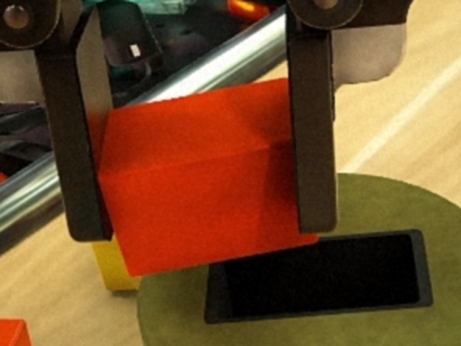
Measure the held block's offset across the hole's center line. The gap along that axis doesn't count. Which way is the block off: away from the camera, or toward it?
away
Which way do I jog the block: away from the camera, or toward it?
toward
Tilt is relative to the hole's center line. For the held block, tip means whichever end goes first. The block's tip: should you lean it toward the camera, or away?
toward
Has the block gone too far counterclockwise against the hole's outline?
Yes
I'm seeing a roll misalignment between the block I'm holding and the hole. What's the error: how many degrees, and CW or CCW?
7° CCW
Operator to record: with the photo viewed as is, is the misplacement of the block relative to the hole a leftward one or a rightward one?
Leftward
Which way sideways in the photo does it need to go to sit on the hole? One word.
right
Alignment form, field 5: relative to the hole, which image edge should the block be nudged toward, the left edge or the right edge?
Right edge
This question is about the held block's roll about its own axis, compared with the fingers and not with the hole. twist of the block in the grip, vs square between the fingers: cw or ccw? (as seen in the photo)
ccw
